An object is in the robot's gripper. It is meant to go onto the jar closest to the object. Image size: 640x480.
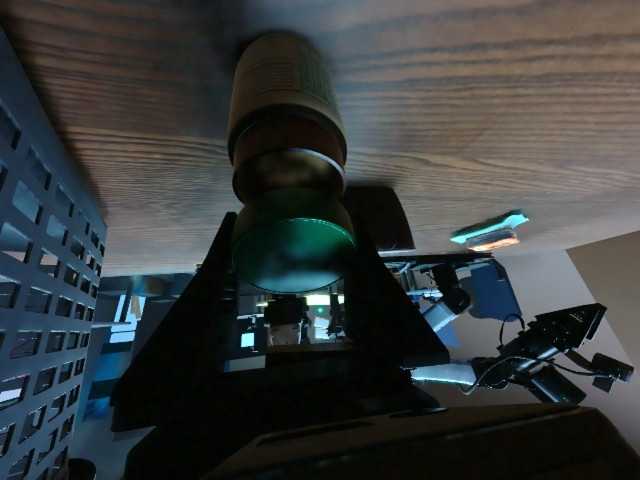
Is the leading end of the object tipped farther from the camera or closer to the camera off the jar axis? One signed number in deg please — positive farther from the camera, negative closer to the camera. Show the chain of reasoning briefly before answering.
If it were straight, the object would be seen about 67° from end-on
It's seen about 47° from end-on
Its back end leans 67 - 47 = 20° closer to the camera, so its leading end points farther from the camera
Answer: +20

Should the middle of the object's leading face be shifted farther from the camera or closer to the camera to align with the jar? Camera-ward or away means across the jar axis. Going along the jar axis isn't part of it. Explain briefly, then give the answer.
Leading end at (295, 236), jar at (292, 192)
Gap along the axis ≈ 17.9 mm
Pushed straight on, it lands at (294, 210)
Its miss has a component of 17.8 px farther from the camera
Scale that way ≈ 0.96 px/mm
Offset = 17.8 / 0.96 = 18.5 mm
Answer: closer
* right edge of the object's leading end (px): (350, 233)
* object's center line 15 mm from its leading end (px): (296, 256)
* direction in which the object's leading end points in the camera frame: [-0.12, -0.74, 0.66]
